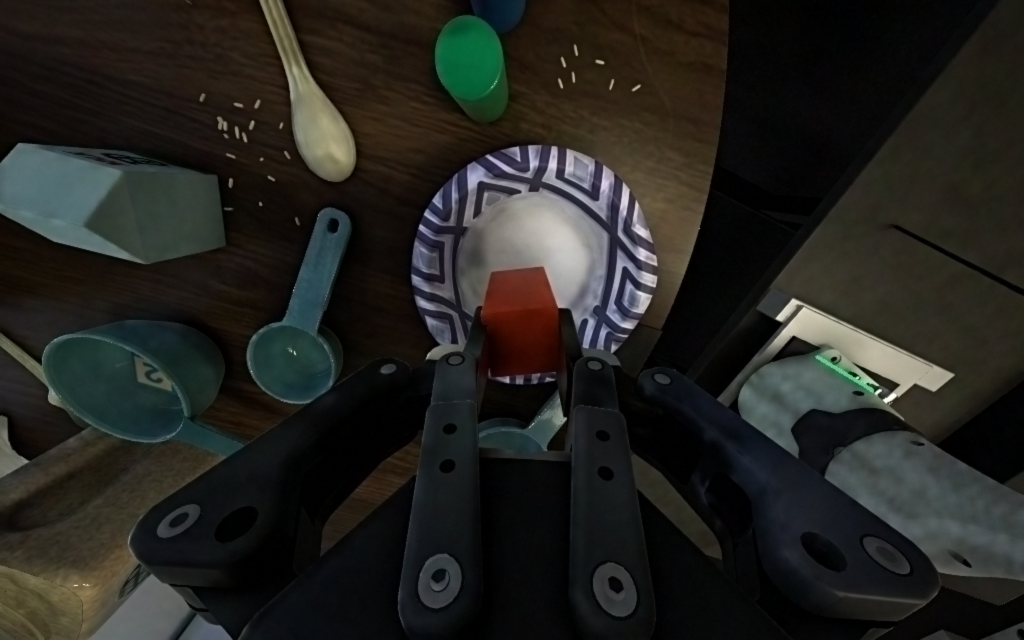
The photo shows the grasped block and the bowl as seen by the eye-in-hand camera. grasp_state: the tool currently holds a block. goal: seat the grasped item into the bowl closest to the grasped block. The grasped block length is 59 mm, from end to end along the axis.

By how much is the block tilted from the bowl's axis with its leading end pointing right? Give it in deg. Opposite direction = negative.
-1.4
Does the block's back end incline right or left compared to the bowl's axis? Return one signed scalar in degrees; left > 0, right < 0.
-1.4
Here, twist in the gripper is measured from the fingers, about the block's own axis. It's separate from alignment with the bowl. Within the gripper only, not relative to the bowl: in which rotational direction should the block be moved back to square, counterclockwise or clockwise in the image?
Clockwise
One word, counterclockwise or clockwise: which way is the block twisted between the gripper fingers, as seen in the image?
counterclockwise
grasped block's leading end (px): (519, 293)
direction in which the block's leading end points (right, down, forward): [0.00, -0.41, 0.91]
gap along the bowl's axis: 1.99 cm
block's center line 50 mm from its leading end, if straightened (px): (519, 333)
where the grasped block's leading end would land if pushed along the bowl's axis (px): (520, 283)
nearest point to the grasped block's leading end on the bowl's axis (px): (532, 294)
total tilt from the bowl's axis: 1.4°
